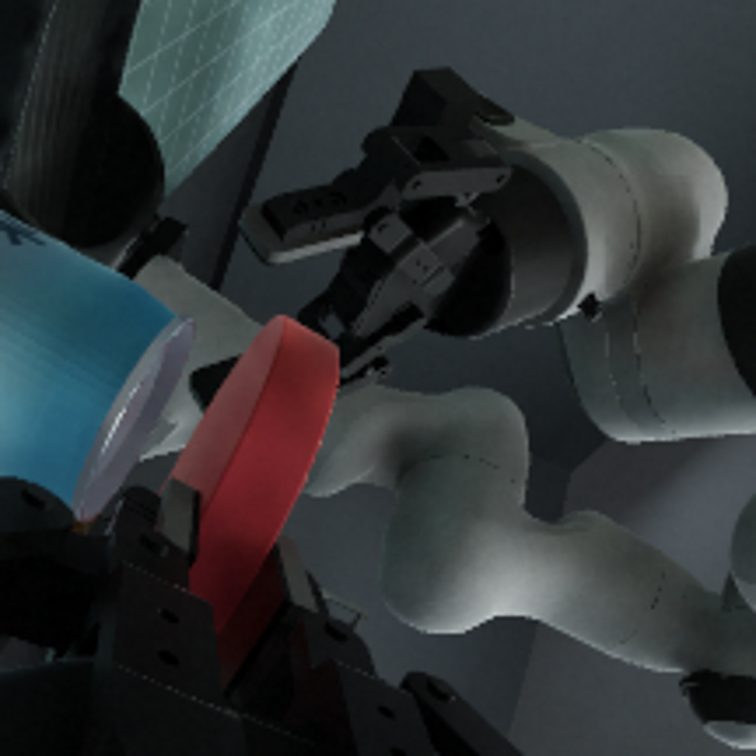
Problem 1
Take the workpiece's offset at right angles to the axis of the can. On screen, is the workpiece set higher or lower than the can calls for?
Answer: lower
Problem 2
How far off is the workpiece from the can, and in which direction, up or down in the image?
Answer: 8.0 mm down
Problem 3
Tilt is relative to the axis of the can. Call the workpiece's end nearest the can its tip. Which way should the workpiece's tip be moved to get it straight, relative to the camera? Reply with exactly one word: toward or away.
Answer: away
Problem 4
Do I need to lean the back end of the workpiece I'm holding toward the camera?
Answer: Yes.
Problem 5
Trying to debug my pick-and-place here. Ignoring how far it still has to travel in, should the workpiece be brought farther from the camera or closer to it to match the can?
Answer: Closer
